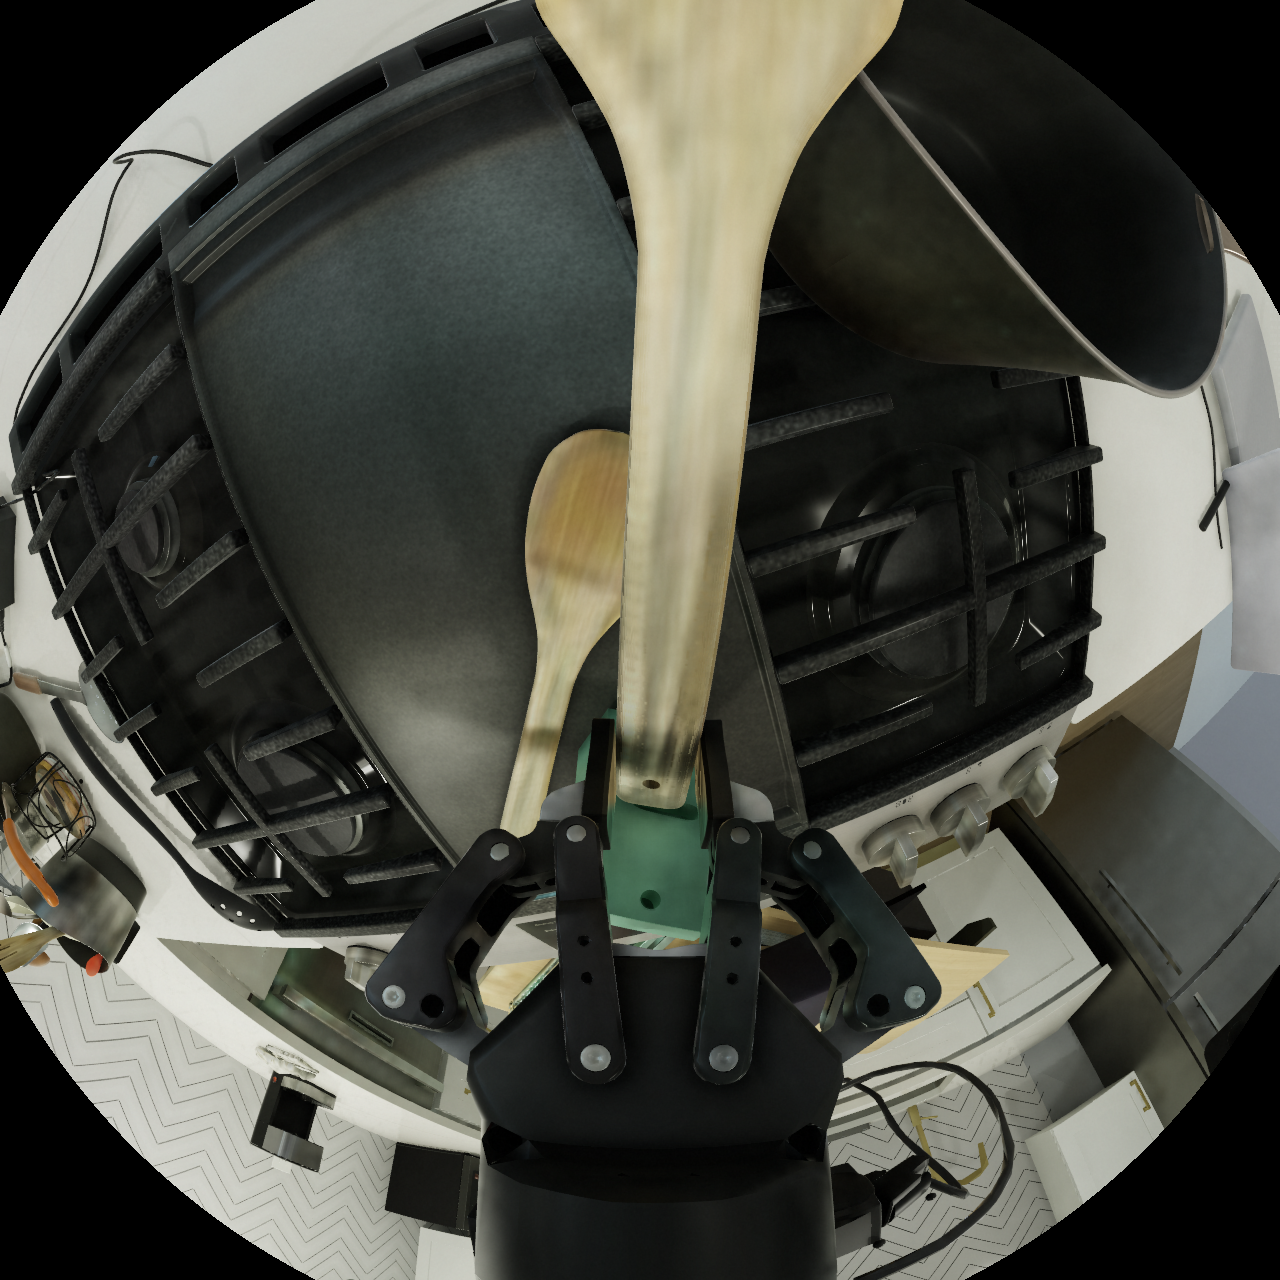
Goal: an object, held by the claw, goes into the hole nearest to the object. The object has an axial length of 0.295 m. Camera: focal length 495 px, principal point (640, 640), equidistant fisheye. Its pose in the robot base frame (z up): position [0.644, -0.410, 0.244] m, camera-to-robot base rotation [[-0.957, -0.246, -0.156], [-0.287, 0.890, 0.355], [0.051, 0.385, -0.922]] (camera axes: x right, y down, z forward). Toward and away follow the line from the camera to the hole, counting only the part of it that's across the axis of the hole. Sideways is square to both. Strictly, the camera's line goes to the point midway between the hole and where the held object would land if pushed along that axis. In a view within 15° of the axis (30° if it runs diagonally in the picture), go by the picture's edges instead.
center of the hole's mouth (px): (665, 806)
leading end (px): (649, 799)
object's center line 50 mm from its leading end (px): (656, 731)
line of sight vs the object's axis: 24 deg
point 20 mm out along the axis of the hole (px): (679, 782)
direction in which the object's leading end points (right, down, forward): [-0.02, 0.68, 0.73]
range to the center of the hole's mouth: 19.9 cm
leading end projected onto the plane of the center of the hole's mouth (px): (647, 804)
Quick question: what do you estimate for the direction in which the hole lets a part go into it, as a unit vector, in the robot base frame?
[-0.08, 0.93, -0.37]
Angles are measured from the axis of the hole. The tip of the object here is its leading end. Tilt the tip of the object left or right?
Left
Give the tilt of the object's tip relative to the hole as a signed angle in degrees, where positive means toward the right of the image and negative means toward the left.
+8°
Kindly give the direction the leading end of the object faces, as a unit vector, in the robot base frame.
[-0.26, 0.87, -0.42]
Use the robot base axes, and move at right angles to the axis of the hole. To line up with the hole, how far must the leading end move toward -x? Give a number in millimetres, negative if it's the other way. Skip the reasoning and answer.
7.3
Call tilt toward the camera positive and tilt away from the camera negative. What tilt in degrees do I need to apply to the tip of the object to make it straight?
+8°
